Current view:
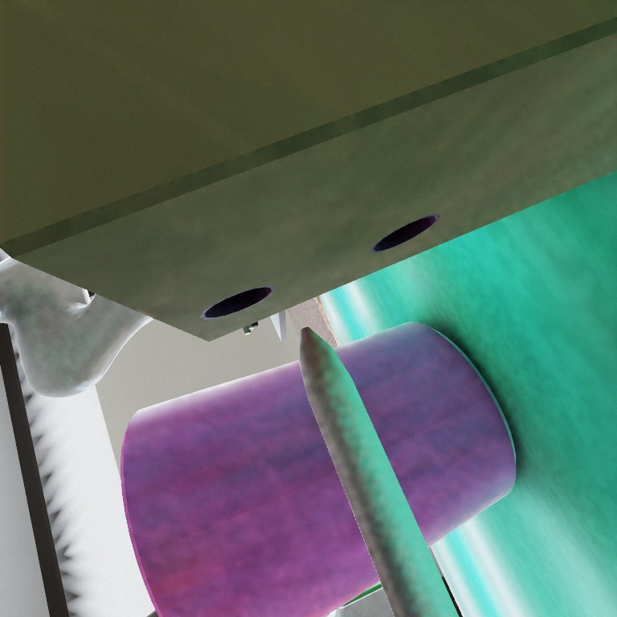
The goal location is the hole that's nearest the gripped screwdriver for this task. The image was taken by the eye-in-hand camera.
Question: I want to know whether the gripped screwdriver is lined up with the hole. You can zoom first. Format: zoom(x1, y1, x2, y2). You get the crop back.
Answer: zoom(80, 200, 440, 560)
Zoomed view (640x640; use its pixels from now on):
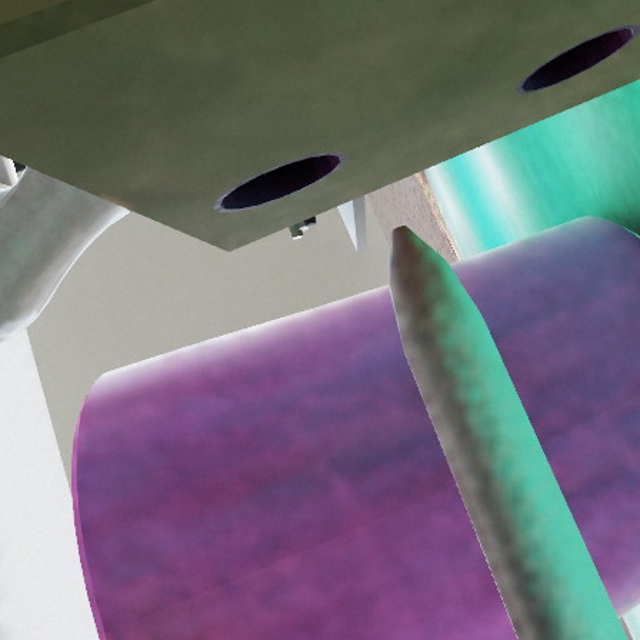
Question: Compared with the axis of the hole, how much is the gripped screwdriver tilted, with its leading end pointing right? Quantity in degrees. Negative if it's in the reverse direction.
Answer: 1.6
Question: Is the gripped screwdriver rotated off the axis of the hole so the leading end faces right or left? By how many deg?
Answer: 1.6° right
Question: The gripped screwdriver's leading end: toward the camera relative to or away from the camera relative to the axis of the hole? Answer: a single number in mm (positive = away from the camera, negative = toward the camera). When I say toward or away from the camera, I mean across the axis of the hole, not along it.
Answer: 2.4
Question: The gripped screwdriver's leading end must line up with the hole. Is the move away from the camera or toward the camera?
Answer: Toward
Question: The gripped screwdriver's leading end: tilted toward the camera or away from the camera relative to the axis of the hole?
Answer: Away
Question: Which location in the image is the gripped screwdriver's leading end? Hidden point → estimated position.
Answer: (398, 229)
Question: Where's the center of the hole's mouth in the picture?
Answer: (281, 183)
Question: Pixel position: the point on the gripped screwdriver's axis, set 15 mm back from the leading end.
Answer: (485, 436)
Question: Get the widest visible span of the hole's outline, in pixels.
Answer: 127
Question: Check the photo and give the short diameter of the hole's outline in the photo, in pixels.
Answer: 29
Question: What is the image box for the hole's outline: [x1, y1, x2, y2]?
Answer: [221, 155, 339, 209]
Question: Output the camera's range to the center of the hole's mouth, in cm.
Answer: 4.7 cm
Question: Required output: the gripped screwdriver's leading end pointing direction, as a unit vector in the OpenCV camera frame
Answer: [-0.37, -0.86, 0.36]
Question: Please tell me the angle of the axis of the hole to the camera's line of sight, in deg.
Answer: 77.0
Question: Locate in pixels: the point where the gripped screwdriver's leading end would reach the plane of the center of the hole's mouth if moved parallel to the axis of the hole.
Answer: (366, 155)
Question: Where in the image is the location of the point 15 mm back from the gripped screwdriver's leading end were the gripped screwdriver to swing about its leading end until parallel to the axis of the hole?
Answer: (486, 430)
